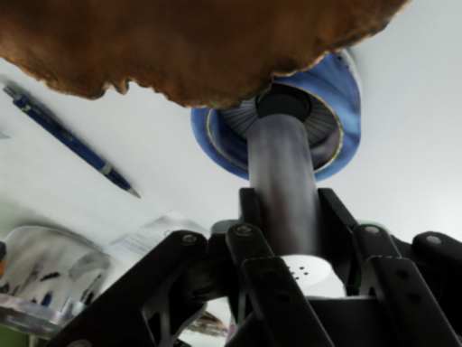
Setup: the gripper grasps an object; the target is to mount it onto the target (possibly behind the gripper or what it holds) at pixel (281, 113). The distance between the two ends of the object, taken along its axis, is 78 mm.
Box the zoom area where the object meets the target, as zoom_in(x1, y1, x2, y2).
zoom_in(140, 30, 420, 310)
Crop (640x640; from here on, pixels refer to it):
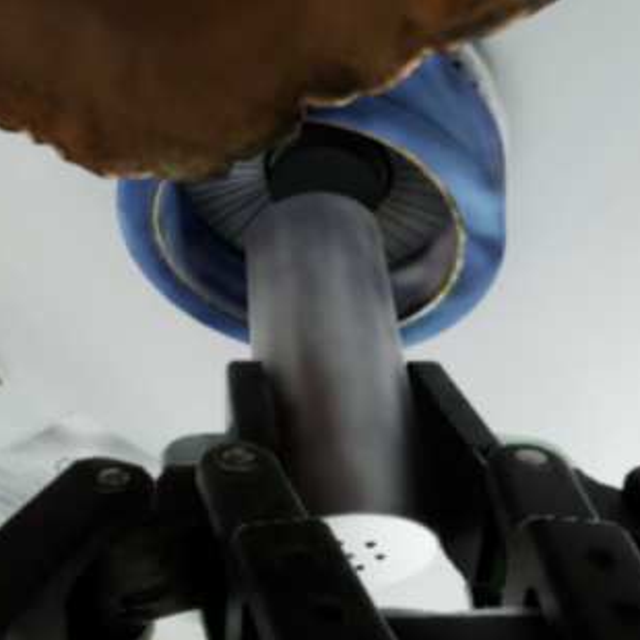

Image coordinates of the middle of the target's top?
[324, 190]

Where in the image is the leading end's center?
[312, 243]

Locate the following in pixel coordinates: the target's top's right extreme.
[383, 200]

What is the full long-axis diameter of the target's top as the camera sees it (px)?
117 px

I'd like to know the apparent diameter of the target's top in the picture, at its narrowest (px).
87 px

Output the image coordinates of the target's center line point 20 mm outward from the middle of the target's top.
[313, 247]

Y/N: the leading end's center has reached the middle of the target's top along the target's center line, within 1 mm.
No

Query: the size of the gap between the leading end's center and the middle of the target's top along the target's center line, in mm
20 mm

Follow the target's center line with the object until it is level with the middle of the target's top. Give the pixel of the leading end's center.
[323, 186]

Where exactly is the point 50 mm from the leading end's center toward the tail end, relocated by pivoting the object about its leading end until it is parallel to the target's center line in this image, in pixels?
[278, 422]

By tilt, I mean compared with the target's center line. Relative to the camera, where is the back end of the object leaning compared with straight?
Toward the camera

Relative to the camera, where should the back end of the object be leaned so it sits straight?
Away from the camera

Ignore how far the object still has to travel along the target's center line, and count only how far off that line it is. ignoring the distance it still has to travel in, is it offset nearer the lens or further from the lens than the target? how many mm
nearer the lens, 2 mm

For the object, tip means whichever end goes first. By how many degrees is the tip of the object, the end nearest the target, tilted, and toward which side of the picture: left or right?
12° to the left

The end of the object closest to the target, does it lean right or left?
It leans left.
